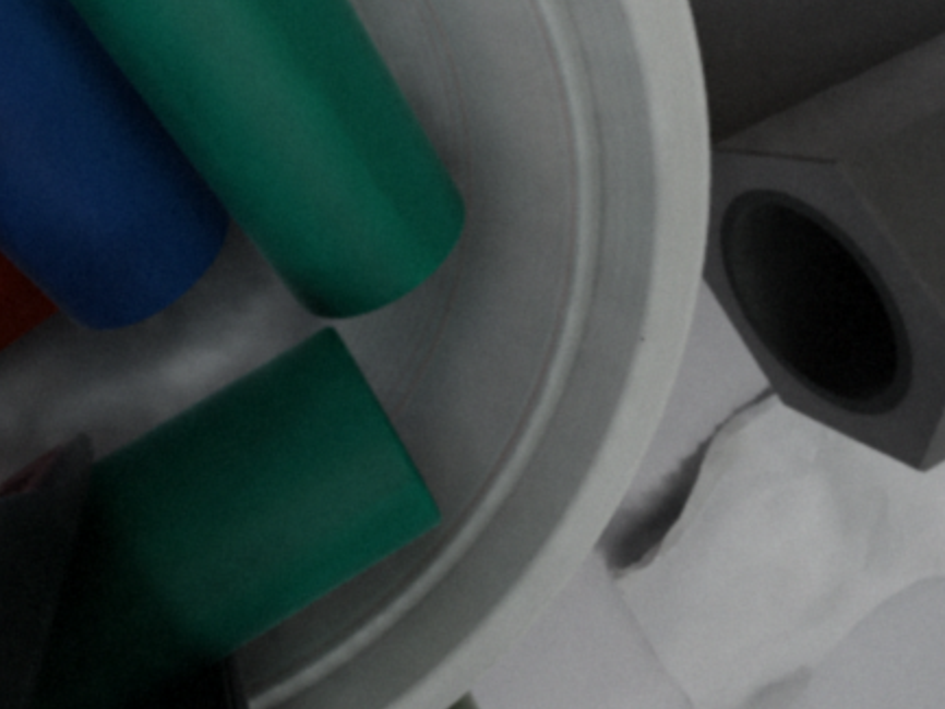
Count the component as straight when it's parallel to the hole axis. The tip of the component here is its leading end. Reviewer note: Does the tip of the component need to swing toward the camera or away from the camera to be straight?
The tip needs to swing 5° away from the camera.

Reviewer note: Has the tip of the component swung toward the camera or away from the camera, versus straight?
The tip has swung 5° toward the camera.

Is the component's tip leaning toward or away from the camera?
It's leaning toward the camera.

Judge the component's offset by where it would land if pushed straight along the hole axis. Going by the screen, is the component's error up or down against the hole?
The error is up on the screen.

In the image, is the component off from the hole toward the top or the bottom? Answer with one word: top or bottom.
top

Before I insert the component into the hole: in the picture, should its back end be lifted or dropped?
Lifted

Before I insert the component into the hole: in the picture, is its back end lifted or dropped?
Dropped
